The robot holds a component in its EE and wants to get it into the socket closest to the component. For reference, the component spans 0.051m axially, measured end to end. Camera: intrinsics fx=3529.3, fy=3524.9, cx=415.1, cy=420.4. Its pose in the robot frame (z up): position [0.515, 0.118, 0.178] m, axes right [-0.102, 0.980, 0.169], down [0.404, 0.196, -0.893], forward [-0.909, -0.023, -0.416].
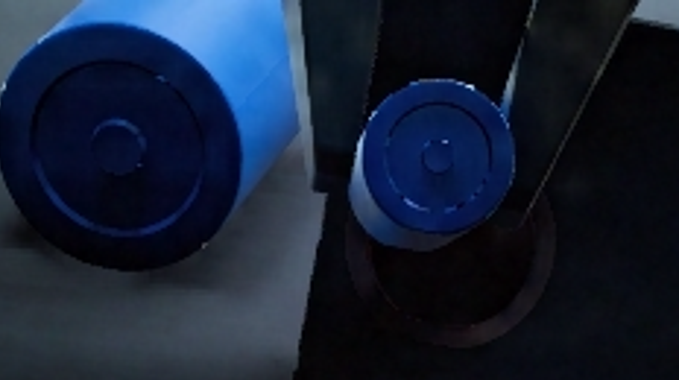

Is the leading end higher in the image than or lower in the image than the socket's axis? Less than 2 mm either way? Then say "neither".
Higher
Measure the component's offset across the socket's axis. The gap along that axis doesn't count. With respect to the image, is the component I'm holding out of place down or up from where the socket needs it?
up
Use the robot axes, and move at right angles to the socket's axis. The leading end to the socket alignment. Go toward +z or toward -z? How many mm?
-z, 5 mm
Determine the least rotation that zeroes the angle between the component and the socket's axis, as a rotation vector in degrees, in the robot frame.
[2, 2, -4]
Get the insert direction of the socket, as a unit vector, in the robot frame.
[-0.92, 0.00, -0.38]
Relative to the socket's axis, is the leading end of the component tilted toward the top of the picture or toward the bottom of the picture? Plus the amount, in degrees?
Down, 1°
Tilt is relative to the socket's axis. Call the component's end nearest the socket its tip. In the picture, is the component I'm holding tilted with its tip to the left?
Yes
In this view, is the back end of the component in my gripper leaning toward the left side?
No
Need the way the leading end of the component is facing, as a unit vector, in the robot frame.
[-0.91, -0.07, -0.41]
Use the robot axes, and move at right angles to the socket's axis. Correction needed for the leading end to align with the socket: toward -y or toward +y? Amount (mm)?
+y, 5 mm
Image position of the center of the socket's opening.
(450, 242)
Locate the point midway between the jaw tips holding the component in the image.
(427, 206)
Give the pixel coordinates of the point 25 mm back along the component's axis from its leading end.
(425, 171)
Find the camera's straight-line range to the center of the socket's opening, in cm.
39.8 cm
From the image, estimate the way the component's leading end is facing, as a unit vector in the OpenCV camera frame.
[-0.04, -0.02, 1.00]
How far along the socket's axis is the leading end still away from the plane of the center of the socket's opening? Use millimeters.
Hard to tell when looking along the axis: probably 0 to 28 mm. A look from the side would settle it.
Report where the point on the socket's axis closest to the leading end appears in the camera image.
(447, 239)
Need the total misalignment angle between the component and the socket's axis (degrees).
4°
